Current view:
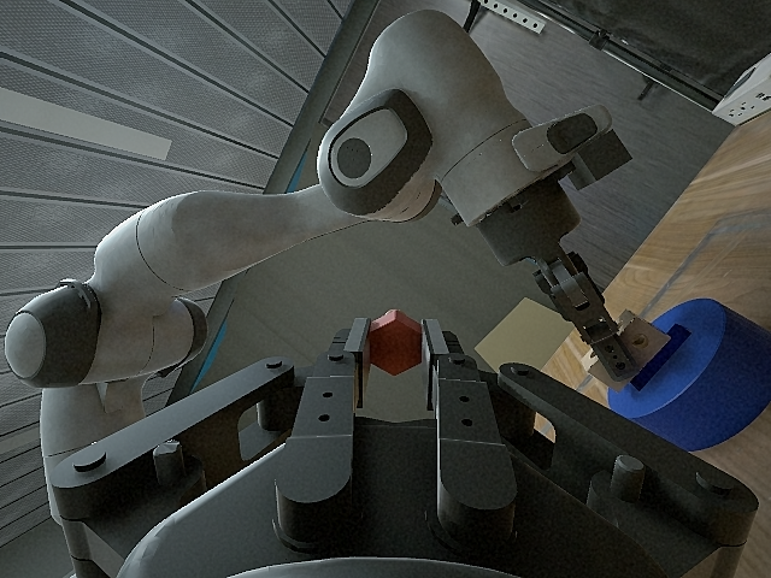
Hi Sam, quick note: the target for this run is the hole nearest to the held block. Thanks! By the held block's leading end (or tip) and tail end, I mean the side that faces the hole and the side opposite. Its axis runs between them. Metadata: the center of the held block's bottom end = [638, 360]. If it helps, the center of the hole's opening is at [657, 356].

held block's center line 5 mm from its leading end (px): [633, 356]
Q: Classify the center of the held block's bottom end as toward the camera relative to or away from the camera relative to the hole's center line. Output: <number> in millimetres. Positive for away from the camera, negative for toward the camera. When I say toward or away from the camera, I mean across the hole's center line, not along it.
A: -6
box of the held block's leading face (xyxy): [610, 328, 672, 393]
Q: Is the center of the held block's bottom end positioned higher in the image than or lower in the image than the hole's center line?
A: lower
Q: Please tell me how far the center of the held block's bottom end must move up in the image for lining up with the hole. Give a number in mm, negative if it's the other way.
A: +11
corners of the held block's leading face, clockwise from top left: [658, 328], [672, 338], [618, 393], [610, 379]
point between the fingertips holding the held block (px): [617, 361]
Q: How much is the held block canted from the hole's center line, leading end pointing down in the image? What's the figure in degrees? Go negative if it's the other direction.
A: 0
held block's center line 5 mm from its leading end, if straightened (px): [633, 356]
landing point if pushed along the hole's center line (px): [652, 368]
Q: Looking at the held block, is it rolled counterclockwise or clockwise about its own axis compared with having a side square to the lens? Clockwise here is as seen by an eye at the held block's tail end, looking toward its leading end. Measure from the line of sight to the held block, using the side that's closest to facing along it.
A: clockwise
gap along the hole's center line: 12 mm
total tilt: 0 degrees
